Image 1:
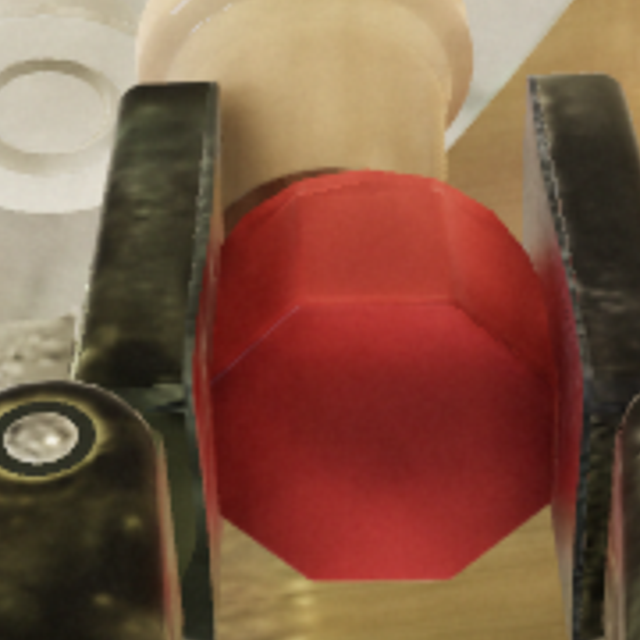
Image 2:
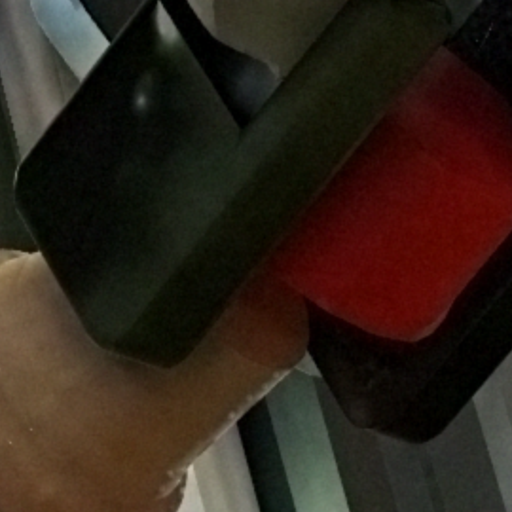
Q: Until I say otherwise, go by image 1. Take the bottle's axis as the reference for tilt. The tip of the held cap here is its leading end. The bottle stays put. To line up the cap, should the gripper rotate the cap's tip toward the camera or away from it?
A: Rotate the tip 15° toward the camera.

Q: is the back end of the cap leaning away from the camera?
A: no

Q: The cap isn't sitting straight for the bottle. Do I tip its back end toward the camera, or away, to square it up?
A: Away

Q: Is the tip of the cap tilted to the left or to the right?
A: The tip is tilted to the right.

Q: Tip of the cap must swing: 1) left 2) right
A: 1

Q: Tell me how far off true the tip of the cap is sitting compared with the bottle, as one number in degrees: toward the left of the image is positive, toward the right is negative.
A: -3°

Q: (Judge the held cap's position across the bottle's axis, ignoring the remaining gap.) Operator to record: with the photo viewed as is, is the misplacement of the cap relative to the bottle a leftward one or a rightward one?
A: Rightward

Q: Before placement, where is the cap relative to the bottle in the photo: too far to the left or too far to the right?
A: It's too far to the right.

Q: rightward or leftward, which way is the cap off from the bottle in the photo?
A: rightward
